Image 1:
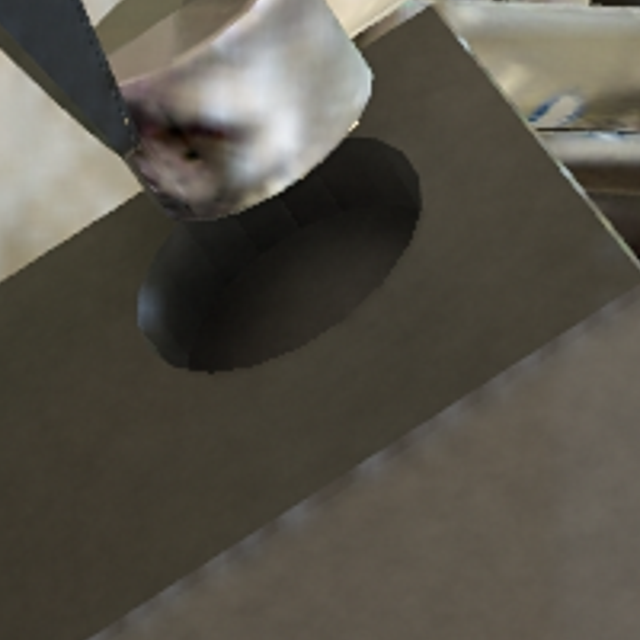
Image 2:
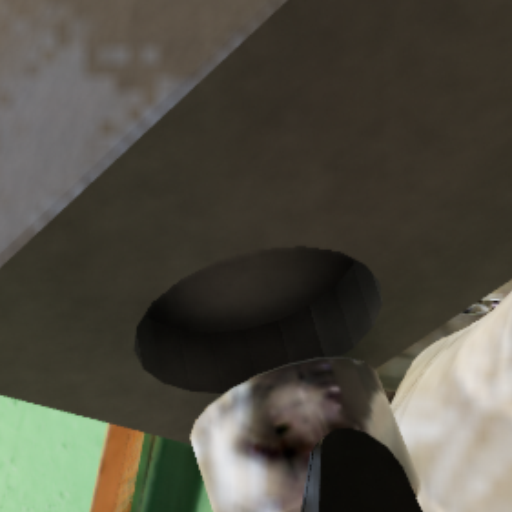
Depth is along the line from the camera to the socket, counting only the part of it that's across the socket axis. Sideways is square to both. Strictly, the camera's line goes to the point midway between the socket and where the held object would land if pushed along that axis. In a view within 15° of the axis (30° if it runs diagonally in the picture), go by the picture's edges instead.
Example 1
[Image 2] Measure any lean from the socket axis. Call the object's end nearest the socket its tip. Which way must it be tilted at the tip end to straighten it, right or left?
right
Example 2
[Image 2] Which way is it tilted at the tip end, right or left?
left
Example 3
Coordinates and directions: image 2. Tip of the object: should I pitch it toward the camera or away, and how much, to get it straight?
Away, 6°
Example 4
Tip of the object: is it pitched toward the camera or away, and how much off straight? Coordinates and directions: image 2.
Toward, 6°
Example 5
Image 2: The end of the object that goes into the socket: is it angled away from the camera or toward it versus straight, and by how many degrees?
Toward the camera, 6°
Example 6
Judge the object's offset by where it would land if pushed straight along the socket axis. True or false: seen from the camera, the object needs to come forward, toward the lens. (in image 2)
True
